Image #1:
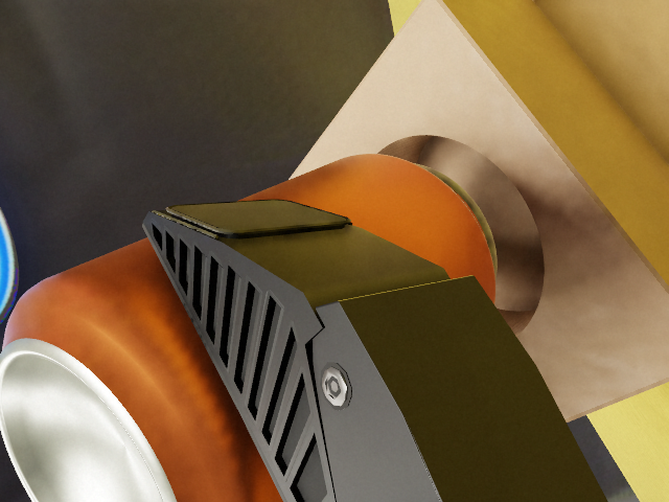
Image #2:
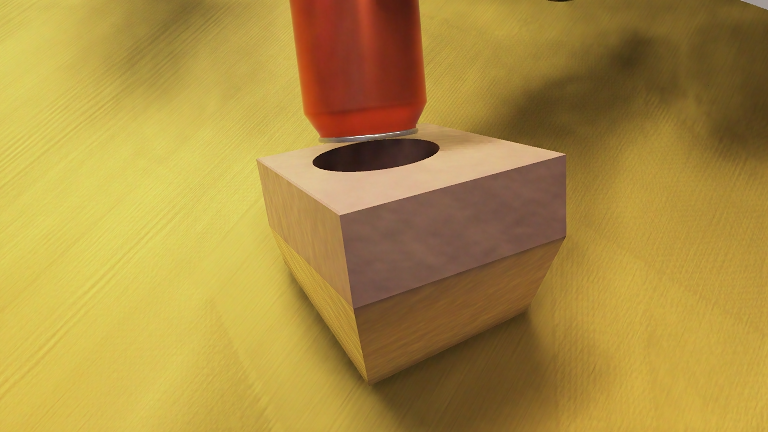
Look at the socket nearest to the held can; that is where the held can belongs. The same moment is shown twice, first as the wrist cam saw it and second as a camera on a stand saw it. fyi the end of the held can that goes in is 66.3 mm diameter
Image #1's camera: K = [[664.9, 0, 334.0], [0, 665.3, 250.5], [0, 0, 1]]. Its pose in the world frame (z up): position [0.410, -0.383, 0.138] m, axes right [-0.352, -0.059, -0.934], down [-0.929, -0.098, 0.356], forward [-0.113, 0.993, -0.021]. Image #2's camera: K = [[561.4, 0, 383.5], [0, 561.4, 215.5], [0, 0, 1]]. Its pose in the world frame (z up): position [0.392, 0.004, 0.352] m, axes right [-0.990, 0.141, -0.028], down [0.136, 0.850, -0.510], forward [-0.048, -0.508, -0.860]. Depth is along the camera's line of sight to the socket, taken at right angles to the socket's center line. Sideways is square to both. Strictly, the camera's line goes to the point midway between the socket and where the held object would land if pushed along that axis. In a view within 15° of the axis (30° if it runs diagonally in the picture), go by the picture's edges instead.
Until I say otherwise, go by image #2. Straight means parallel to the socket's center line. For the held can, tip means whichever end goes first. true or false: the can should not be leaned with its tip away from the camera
false
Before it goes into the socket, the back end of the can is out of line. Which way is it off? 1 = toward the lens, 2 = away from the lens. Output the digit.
2
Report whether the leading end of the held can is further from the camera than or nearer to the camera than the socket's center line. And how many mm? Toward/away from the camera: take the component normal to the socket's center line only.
1.6 mm nearer
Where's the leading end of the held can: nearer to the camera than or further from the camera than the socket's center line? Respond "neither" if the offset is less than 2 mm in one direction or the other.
neither
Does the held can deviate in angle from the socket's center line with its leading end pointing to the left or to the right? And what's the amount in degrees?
1 deg left
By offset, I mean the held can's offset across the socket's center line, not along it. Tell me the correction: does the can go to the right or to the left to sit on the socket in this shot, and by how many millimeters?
To the right, 2.9 millimeters
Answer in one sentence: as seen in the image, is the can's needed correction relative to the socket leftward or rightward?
Its needed correction is rightward.
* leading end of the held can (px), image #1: (411, 250)
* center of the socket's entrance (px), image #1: (437, 248)
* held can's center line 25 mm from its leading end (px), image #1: (366, 281)
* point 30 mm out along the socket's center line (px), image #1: (374, 284)
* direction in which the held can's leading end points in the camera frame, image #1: [0.57, -0.33, 0.75]
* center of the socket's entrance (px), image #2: (375, 153)
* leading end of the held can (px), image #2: (368, 137)
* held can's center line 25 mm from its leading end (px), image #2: (363, 90)
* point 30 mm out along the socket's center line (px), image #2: (369, 98)
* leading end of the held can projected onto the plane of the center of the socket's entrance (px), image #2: (370, 154)
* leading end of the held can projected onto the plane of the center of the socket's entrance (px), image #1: (430, 240)
